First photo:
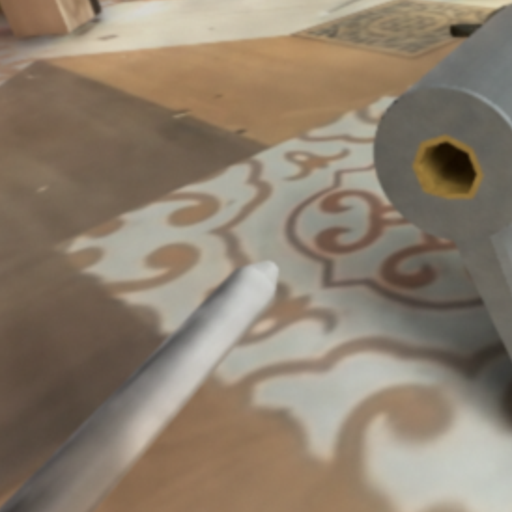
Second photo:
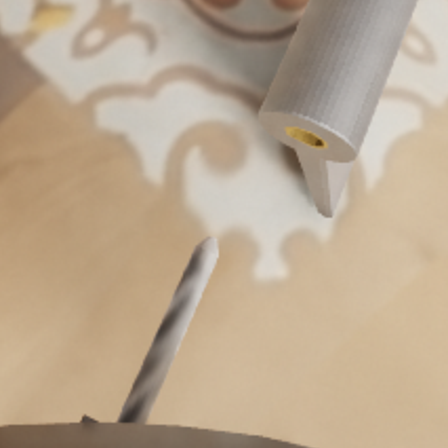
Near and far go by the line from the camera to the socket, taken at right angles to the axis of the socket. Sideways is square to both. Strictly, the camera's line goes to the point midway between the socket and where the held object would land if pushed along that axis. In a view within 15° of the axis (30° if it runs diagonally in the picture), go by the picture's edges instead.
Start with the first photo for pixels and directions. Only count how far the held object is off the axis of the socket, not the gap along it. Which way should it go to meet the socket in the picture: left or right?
Right
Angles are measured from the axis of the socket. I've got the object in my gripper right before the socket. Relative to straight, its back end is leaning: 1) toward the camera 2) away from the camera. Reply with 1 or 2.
2
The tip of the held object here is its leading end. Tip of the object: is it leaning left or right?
Left.
